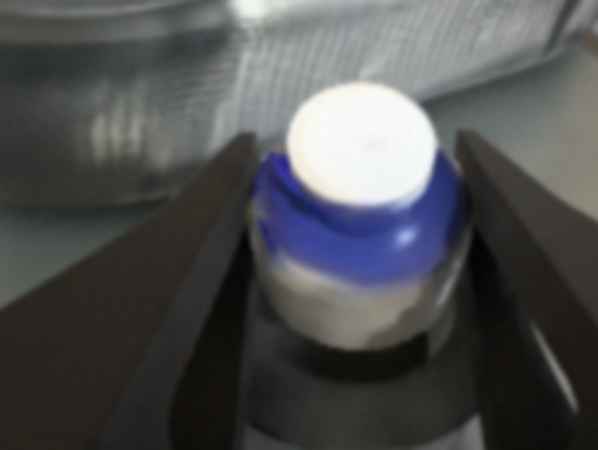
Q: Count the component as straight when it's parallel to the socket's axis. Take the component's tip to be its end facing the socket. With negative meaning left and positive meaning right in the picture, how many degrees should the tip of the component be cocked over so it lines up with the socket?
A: -6°
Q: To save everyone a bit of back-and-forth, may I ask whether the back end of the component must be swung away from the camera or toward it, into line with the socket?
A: Away
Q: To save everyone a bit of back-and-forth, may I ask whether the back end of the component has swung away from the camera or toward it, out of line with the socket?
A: Toward
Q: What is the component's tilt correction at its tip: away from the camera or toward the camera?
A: The tip needs 9° toward the camera.
